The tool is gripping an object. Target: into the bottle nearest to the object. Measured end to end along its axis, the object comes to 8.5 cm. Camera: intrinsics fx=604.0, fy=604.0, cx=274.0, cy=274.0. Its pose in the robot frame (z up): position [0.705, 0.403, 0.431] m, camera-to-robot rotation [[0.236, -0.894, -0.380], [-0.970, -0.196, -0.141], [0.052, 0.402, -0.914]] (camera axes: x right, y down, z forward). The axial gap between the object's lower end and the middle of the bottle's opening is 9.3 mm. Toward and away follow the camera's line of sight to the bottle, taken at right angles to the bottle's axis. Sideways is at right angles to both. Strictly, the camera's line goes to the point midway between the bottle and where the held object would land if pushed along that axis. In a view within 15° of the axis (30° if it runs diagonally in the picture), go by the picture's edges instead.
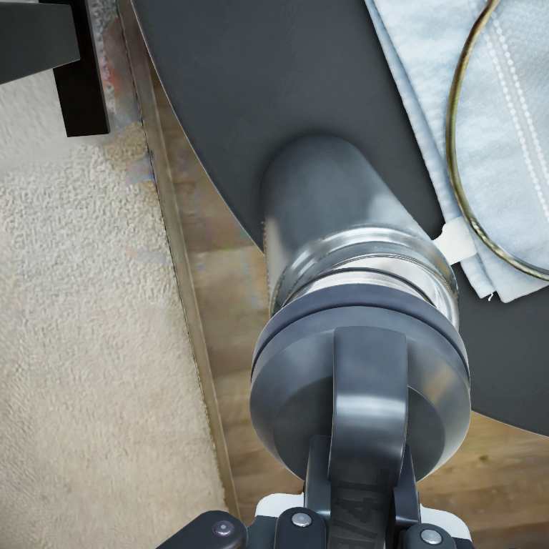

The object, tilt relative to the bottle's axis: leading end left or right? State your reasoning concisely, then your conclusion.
Leading end at (357, 337)
50 mm back along its center line: (357, 426)
If it were straight, that would be at (384, 412)
The difference has a component of 30.3 px left
At about 3.02 px/mm, that's 30.3 / 3.02 = 10.0 mm
Its rear end leans asin(10.0 / 50) = 12° that way, so its leading end points right
Answer: Right
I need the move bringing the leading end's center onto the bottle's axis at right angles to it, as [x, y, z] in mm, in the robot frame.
[-1.9, -9.0, 0.0]
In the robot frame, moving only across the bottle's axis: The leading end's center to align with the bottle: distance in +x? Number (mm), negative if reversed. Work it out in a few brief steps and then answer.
Move right ≈ 6.2 mm, along [0.58, -0.82, 0.00]
Move away from the camera ≈ 6.7 mm, along [-0.82, -0.58, 0.00]
x: 6.2 × 0.58 + 6.7 × -0.82 = -1.9 mm
Answer: -1.9
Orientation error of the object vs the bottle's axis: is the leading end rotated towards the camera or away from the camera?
Towards
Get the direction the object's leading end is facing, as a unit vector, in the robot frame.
[0.16, -0.14, -0.98]
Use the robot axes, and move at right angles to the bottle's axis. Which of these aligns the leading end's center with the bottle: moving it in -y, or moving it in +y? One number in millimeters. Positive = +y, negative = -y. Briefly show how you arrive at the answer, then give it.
Move right ≈ 6.2 mm, along [0.58, -0.82, 0.00]
Move away from the camera ≈ 6.7 mm, along [-0.82, -0.58, 0.00]
y: 6.2 × -0.82 + 6.7 × -0.58 = -9.0 mm
Answer: -9.0
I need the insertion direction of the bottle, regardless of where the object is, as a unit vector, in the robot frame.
[0.00, 0.00, -1.00]
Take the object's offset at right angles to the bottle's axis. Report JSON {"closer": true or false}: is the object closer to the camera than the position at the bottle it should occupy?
{"closer": true}
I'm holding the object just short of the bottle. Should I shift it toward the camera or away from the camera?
I should shift it away from the camera.
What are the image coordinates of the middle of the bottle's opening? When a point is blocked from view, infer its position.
(372, 334)
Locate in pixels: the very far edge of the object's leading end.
(382, 398)
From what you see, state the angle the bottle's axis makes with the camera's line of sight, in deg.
32 degrees
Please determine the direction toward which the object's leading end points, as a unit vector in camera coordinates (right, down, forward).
[0.12, -0.51, 0.85]
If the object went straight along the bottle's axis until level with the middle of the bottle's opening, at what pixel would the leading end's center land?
(353, 326)
